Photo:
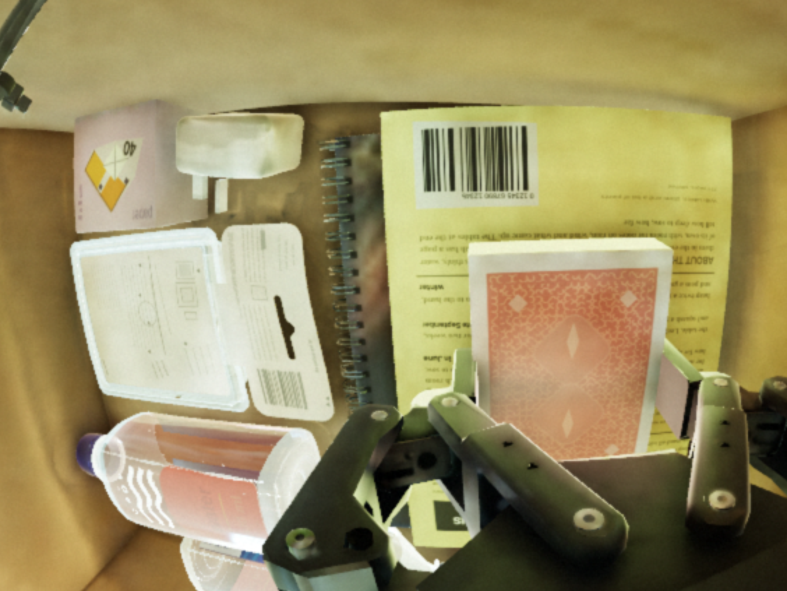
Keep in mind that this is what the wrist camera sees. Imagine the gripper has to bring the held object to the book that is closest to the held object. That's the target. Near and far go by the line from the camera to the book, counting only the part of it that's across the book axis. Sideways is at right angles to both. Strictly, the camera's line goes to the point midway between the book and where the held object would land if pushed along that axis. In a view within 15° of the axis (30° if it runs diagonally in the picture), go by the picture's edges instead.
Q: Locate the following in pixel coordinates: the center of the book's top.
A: (565, 366)

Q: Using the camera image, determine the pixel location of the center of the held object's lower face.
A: (561, 360)

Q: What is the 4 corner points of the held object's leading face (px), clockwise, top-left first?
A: (468, 241), (653, 237), (629, 449), (478, 459)

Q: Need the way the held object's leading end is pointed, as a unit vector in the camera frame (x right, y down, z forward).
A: [0.02, -0.31, 0.95]

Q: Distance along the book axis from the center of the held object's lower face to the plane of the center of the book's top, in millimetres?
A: 10.6 mm

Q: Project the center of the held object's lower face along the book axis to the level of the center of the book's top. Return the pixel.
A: (557, 350)

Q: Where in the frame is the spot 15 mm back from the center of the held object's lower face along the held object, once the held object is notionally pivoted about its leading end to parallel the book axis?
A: (567, 376)

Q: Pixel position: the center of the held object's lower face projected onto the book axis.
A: (569, 377)

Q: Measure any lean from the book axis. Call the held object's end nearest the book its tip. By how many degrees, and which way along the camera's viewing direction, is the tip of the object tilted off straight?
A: 5° toward the camera

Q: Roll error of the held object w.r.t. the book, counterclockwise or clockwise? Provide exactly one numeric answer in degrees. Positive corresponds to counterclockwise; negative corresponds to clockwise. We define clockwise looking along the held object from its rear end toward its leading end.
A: 1

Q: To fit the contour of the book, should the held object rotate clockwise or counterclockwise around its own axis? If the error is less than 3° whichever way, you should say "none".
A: none

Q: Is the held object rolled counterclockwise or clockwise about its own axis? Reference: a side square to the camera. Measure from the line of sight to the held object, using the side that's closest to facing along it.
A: clockwise

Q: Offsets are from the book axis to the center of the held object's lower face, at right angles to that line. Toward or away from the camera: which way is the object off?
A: Toward the camera
